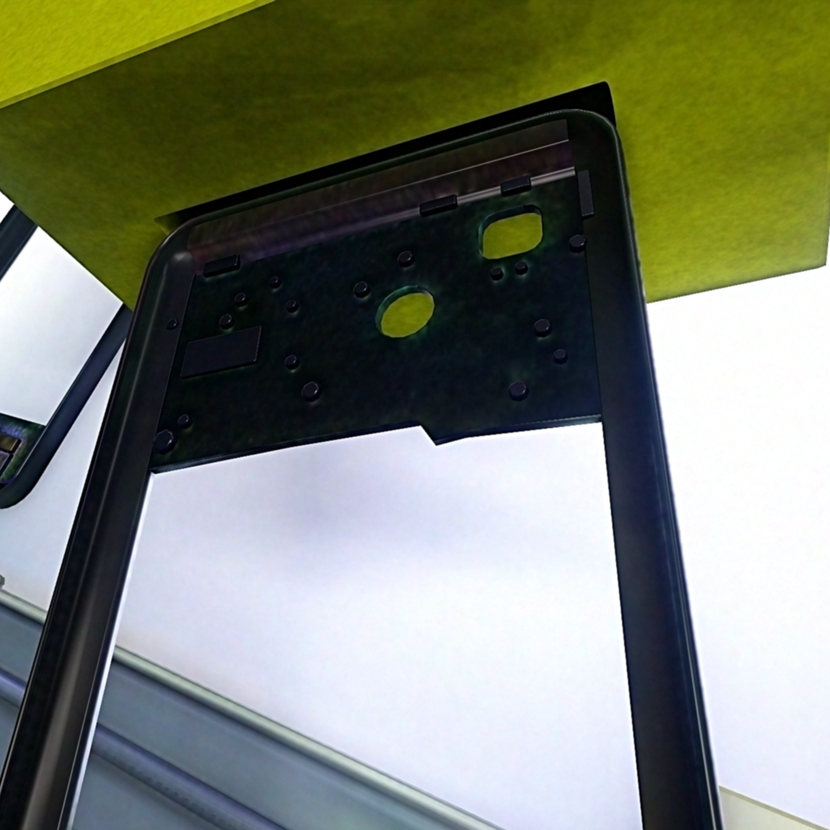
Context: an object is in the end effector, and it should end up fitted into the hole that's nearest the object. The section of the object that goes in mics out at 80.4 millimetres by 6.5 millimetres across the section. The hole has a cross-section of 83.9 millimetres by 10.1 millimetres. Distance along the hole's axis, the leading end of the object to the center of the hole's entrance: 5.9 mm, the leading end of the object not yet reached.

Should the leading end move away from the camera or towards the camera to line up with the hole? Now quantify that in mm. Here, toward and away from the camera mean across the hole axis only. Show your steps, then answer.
Leading end at (368, 180), hole at (368, 178)
Gap along the axis ≈ 5.9 mm
Pushed straight in, it lands at (370, 155)
Its miss has a component of 22.9 px towards the camera
Scale that way ≈ 4.6 px/mm
Offset = 22.9 / 4.6 = 5.0 mm
Answer: 5.0 mm away

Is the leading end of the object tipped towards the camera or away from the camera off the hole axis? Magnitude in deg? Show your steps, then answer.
If it were straight, the object would be seen about 42° from end-on
It's seen about 42° from end-on
Its rear end leans 42 - 42 = 0°
Answer: 0°

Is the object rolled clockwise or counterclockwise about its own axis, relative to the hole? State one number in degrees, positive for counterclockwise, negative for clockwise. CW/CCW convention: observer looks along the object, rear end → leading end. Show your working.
Across its leading end, its midline runs from (189, 232) to (583, 118)
Matched to the hole, that would run from (188, 231) to (584, 118)
So it's rolled about 0°
Answer: 0

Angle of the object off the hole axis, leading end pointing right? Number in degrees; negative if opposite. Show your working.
Leading end at (368, 180)
50 mm back along its center line: (342, 447)
If it were straight, that would be at (346, 448)
The difference has a component of 4.2 px left
At about 7.67 px/mm, that's 4.2 / 7.67 = 0.5 mm
Its rear end leans asin(0.5 / 50) = 1° that way, so its leading end points right
Answer: +1
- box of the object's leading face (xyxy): [178, 100, 587, 244]
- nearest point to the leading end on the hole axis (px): (366, 203)
